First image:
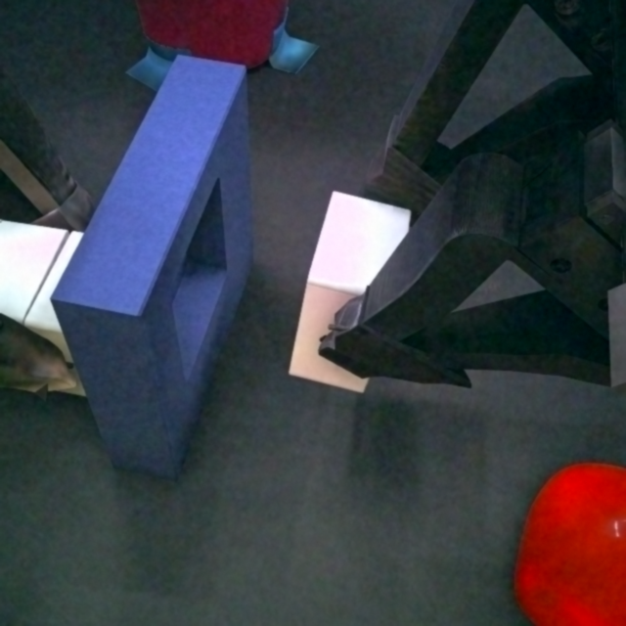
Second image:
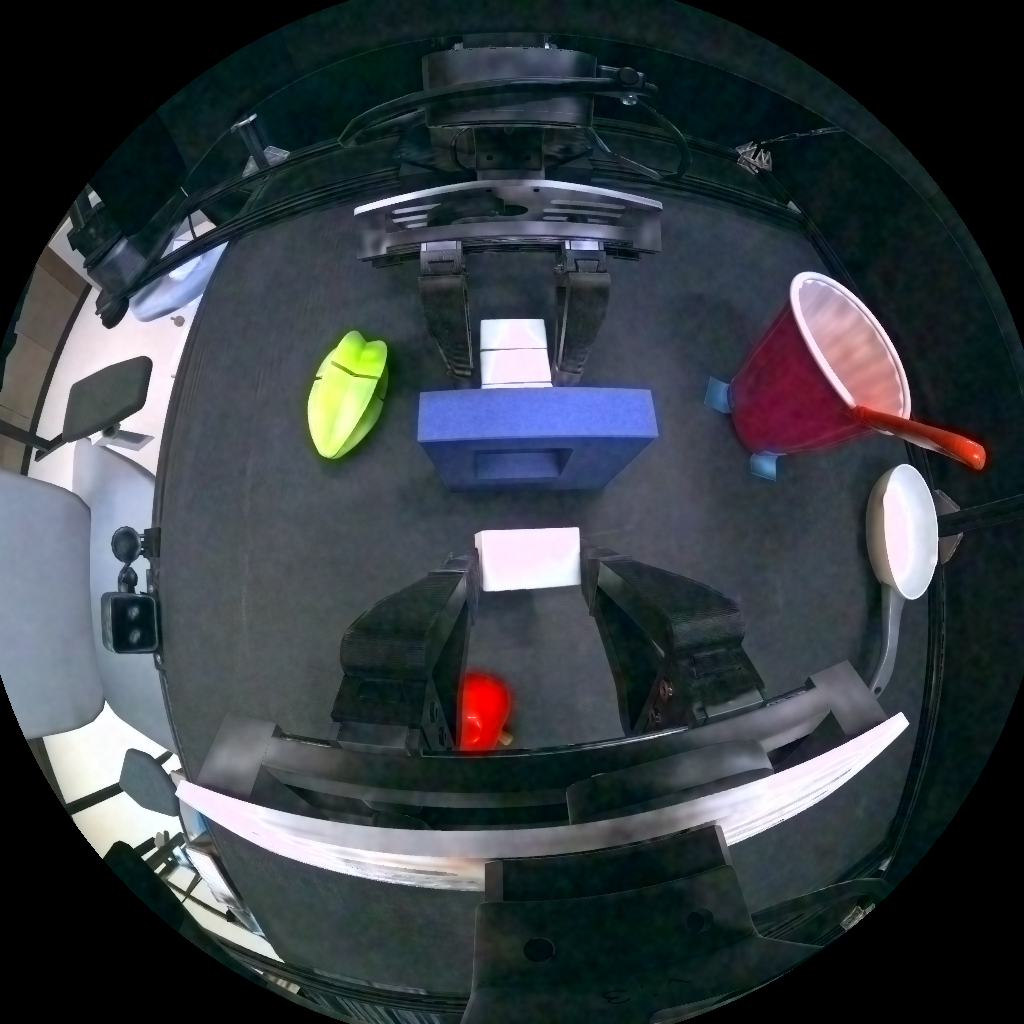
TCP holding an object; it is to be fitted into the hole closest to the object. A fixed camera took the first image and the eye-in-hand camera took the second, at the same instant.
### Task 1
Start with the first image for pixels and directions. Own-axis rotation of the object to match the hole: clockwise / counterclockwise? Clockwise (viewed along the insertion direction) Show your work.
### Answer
Across its leading end, its midline runs from (300, 329) to (321, 228)
Matched to the hole, that would run from (302, 322) to (319, 235)
So it's rolled about 8° clockwise
=> counterclockwise
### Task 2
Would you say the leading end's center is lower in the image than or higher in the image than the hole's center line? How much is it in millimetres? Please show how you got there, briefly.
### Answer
Leading end at (310, 282), hole at (202, 281)
Gap along the axis ≈ 30.5 mm
Pushed straight in, it lands at (199, 261)
Its miss has a component of 19.2 px up in the image
Scale that way ≈ 3.66 px/mm
Offset = 19.2 / 3.66 = 5.2 mm
=> 5.2 mm higher
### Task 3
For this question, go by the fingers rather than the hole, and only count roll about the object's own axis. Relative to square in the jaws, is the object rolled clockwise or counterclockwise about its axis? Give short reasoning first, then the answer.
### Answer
Across its leading end, its midline runs from (300, 329) to (321, 228)
Square in the fingers, that would run from (302, 322) to (319, 235)
So it's rolled about 9° clockwise
=> clockwise
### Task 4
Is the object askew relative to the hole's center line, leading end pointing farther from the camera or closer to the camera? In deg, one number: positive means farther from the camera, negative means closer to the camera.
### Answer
-4
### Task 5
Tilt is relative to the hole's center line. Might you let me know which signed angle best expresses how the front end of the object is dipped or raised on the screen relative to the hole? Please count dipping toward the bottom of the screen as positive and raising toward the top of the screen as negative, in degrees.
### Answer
-3°
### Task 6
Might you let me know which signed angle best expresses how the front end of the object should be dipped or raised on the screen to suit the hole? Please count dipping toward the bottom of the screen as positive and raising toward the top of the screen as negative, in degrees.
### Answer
+3°
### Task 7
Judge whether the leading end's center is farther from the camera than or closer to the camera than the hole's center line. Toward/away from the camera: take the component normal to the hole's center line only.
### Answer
closer
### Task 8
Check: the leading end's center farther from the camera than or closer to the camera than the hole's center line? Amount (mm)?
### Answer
6.8 mm closer
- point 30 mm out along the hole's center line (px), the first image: (307, 301)
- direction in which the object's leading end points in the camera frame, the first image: [-0.97, -0.24, 0.02]
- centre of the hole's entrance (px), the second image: (519, 465)
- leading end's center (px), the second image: (522, 530)
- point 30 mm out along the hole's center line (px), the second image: (521, 532)
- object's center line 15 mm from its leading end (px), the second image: (524, 567)
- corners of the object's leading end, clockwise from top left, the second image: (474, 533), (480, 530), (581, 526), (553, 531)
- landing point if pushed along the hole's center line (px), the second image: (519, 459)
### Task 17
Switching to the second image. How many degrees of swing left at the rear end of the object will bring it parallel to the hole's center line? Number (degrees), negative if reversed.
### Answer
0
